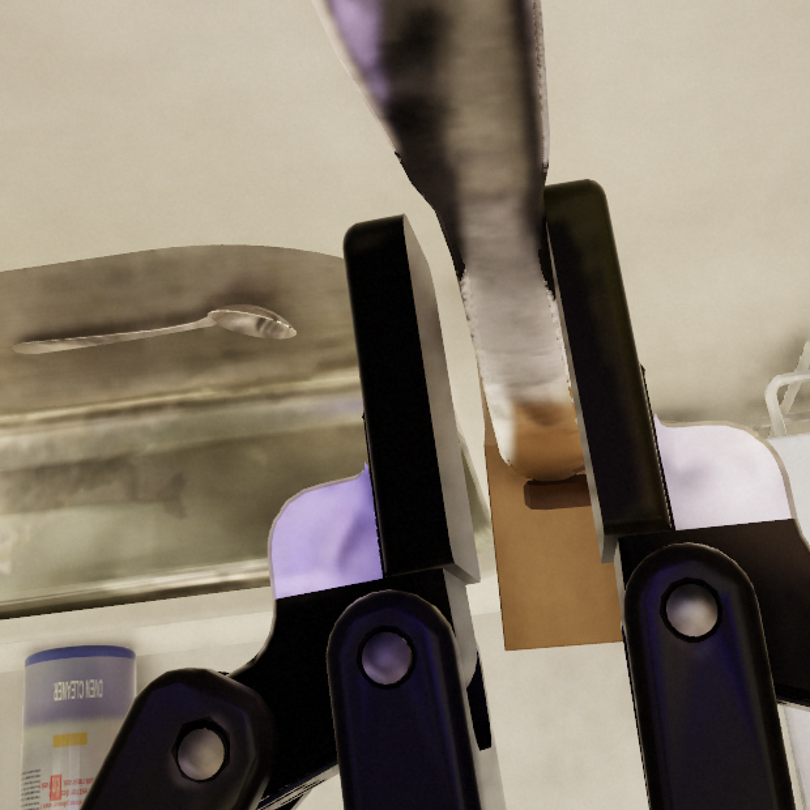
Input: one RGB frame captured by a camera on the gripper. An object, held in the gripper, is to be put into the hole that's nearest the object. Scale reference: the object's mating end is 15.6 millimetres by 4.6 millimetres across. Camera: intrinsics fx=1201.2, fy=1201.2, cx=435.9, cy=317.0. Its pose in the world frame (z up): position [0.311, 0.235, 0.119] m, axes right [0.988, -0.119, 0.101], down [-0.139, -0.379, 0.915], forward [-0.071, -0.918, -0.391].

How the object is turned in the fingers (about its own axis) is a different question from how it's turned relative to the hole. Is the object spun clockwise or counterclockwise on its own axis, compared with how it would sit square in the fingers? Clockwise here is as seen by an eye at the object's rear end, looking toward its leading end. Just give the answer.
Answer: clockwise
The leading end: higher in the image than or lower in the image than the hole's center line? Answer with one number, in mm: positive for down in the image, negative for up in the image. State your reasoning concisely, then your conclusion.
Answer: Leading end at (552, 472), hole at (569, 491)
Gap along the axis ≈ 3.9 mm
Pushed straight in, it lands at (551, 467)
Its miss has a component of 23.6 px up in the image
Scale that way ≈ 5.16 px/mm
Offset = 23.6 / 5.16 = 4.6 mm
=> -4.6
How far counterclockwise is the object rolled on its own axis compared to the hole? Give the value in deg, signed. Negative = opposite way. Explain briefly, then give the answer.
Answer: Across its leading end, its midline runs from (531, 474) to (573, 470)
Matched to the hole, that would run from (531, 474) to (573, 470)
So it's rolled about 0°
=> 0
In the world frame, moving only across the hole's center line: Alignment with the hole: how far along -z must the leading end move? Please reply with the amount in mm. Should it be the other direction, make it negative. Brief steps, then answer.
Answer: Move right ≈ 3.4 mm, along [0.99, -0.07, 0.13]
Move down in the image ≈ 4.6 mm, along [-0.15, -0.49, 0.86]
z: 3.4 × 0.13 + 4.6 × 0.86 = 4.4 mm
=> -4.4
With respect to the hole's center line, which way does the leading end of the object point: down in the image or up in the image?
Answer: down
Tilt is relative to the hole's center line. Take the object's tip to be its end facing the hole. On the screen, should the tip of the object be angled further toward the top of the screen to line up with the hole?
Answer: Yes
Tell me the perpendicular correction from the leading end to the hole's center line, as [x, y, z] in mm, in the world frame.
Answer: [2.7, -2.5, 4.4]
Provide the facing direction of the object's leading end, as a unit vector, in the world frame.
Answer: [0.03, -1.00, 0.00]
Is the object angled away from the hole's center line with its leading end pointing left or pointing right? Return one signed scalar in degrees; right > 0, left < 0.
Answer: 6
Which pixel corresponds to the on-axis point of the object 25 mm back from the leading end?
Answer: (543, 434)
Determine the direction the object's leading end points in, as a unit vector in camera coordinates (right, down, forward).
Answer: [0.15, 0.37, 0.92]
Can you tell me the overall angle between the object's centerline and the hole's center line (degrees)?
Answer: 29
